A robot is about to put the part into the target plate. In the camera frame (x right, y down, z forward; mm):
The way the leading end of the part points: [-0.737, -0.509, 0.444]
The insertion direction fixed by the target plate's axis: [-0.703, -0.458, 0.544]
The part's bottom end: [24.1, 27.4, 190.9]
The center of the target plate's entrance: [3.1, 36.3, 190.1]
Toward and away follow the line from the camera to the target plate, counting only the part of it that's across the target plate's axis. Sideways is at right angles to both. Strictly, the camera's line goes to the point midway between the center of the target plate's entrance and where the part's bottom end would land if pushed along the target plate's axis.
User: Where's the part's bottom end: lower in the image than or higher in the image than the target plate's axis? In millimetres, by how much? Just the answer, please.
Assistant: higher, 19.7 mm

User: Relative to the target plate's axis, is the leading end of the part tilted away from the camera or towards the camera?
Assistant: towards

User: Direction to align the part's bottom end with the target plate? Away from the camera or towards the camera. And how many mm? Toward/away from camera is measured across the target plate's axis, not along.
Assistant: towards, 5.5 mm

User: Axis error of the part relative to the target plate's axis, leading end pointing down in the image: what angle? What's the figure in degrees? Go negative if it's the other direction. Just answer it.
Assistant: -1
